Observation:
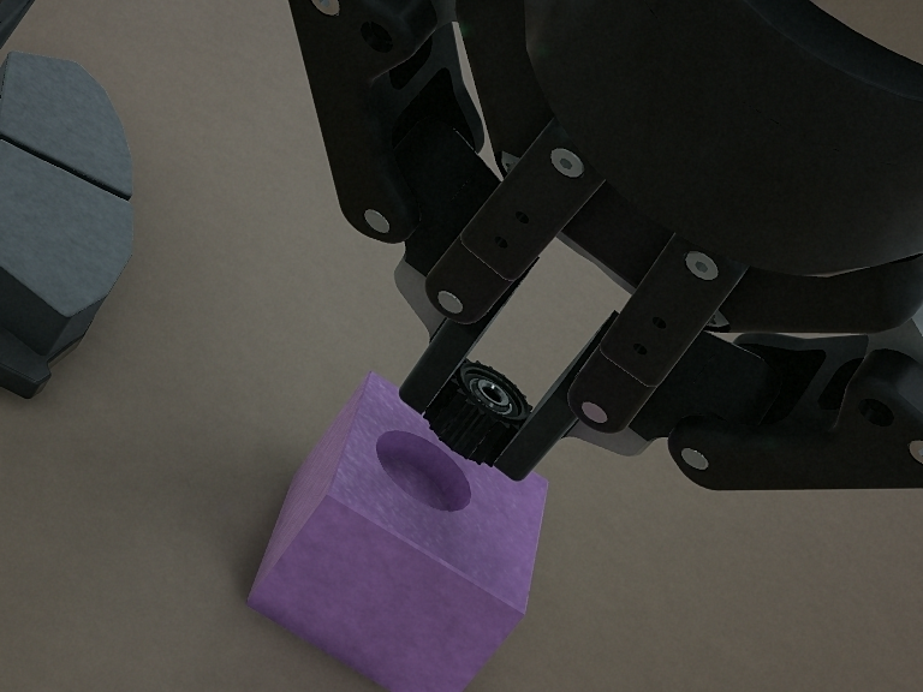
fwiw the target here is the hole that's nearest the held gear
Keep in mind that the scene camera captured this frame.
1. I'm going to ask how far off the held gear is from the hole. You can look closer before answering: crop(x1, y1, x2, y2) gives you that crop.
crop(310, 340, 530, 560)
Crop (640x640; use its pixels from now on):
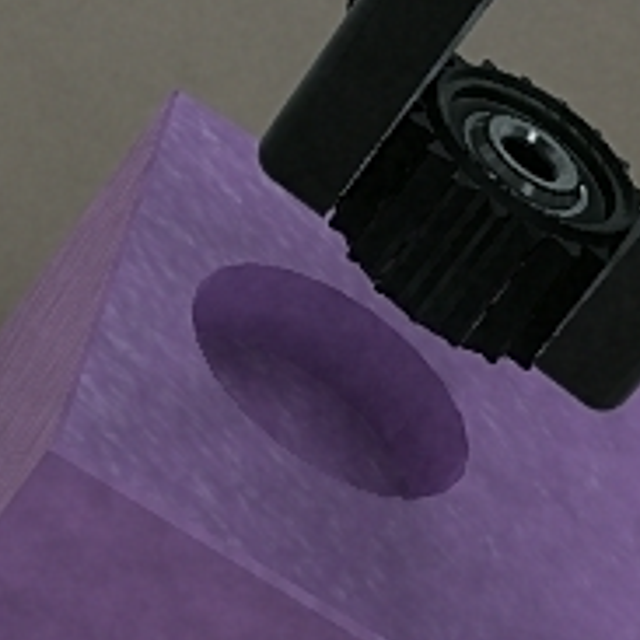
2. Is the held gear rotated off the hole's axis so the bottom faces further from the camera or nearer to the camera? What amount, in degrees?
nearer, 1°
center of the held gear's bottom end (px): (442, 271)
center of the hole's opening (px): (331, 379)
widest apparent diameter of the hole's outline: 326 px
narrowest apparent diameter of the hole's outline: 161 px
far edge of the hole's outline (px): (379, 316)
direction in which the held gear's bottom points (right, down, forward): [-0.54, 0.72, 0.43]
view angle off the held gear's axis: 63°
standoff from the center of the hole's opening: 12 mm
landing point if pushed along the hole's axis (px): (350, 393)
